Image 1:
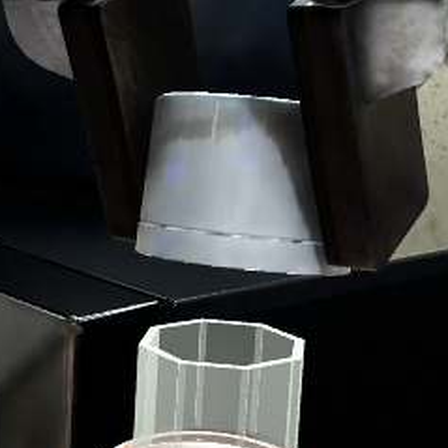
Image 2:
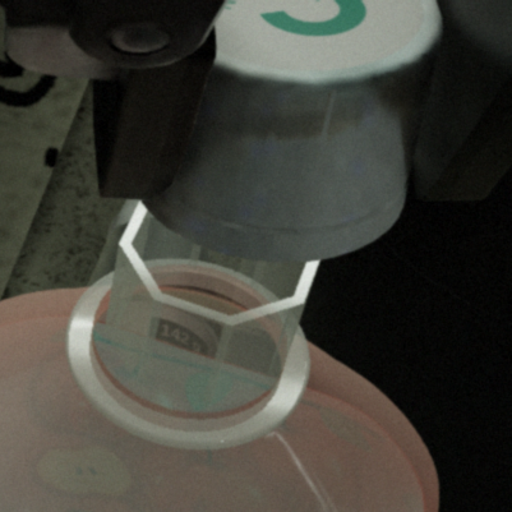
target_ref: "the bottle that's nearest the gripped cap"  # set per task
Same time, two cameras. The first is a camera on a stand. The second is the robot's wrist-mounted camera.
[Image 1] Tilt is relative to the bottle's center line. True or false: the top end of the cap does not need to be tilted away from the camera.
True

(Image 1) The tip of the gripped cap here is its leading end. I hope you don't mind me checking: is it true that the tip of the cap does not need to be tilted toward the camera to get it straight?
Yes

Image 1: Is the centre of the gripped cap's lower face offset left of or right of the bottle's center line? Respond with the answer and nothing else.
Right

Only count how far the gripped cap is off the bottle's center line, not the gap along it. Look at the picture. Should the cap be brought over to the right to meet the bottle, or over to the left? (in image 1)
left

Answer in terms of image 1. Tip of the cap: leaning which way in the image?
Left

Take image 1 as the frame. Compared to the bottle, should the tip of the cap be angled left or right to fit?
Right.

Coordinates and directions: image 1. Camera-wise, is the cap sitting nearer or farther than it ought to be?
nearer
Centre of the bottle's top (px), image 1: (223, 342)
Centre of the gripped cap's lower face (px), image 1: (242, 262)
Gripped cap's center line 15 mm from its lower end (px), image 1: (252, 159)
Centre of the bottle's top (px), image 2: (222, 246)
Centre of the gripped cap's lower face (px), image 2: (266, 181)
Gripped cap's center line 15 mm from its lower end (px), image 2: (285, 69)
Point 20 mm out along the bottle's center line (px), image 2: (252, 127)
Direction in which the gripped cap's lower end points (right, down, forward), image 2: [0.03, 0.72, 0.70]
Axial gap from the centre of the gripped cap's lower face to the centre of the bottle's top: 12.7 mm
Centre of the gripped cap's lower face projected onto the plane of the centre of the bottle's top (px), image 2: (246, 253)
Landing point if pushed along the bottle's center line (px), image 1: (236, 348)

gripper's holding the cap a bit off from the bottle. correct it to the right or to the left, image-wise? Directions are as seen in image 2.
to the left

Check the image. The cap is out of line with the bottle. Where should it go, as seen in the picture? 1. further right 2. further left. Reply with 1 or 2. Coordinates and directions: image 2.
2
